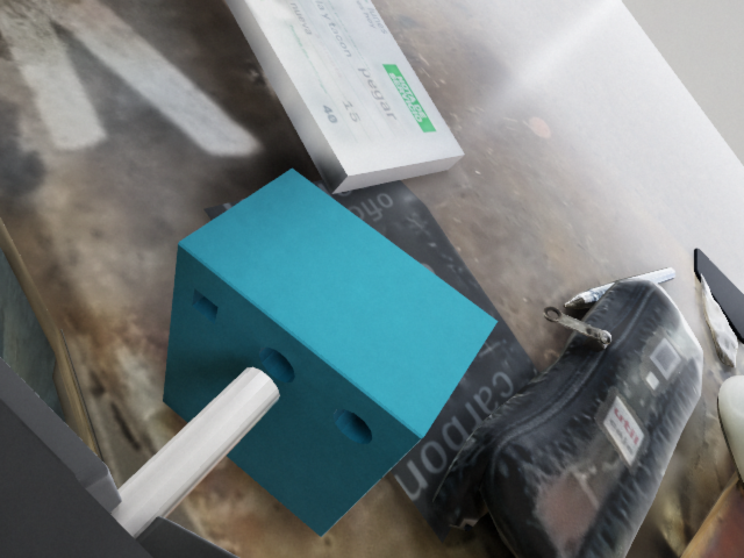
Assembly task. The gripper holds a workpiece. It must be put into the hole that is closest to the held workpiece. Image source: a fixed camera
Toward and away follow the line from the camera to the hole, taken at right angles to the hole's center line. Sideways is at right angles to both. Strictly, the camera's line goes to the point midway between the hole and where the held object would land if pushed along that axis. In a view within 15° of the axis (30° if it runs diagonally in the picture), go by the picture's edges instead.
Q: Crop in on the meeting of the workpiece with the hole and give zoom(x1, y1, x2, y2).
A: zoom(140, 338, 360, 558)
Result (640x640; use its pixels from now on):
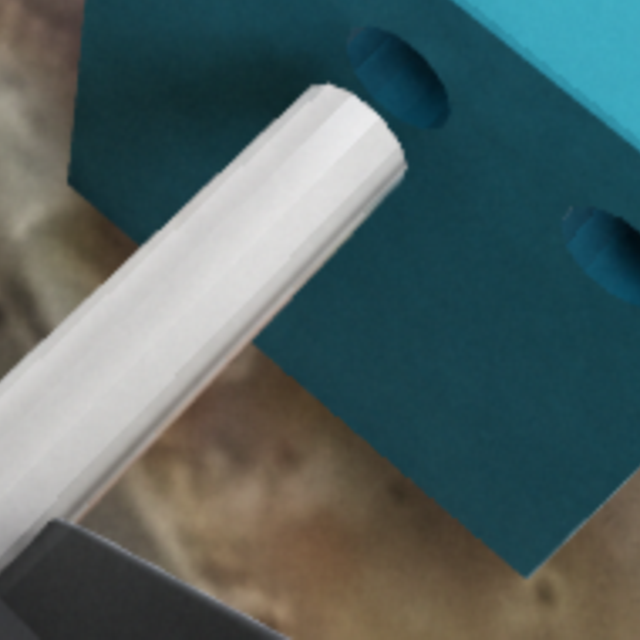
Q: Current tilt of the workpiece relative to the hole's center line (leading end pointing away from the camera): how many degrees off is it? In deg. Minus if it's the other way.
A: -1
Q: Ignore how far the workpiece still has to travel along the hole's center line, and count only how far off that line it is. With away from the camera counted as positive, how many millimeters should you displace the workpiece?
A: 3 mm
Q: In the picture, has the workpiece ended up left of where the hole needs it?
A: No
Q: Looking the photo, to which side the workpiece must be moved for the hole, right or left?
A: Left
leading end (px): (356, 134)
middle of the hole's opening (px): (397, 78)
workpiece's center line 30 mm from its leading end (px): (53, 437)
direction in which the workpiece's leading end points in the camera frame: [0.54, -0.54, 0.65]
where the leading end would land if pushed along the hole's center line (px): (417, 72)
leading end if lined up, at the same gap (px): (336, 139)
